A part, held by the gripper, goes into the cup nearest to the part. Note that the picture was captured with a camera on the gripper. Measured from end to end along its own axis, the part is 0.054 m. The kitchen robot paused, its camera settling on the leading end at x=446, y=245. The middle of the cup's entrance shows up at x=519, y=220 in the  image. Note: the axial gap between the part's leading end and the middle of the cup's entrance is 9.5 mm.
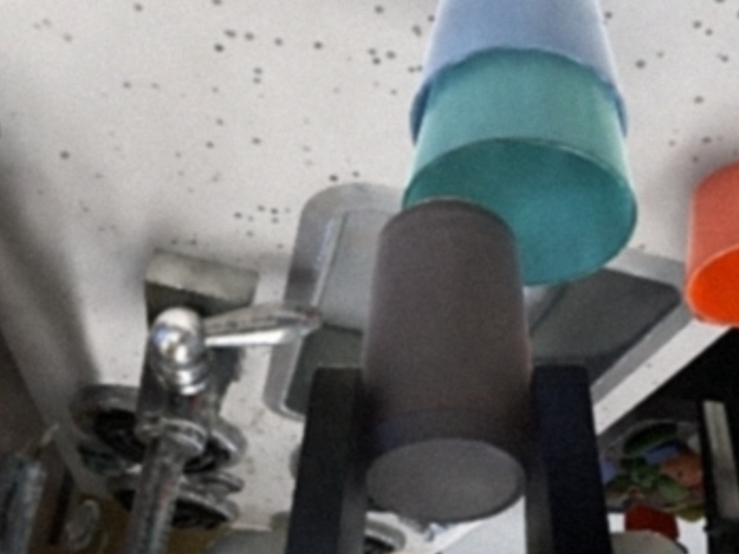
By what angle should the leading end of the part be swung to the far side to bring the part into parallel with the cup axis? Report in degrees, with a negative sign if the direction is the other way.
-14

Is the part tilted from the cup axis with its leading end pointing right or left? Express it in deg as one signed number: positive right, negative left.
-4

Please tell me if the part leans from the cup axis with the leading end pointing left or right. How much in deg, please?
4° left
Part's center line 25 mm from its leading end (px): x=446, y=340
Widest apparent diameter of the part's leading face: 129 px
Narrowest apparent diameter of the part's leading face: 99 px
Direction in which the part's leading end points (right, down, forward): [-0.01, -0.66, 0.75]
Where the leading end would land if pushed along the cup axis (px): x=450, y=207
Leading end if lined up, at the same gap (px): x=518, y=258
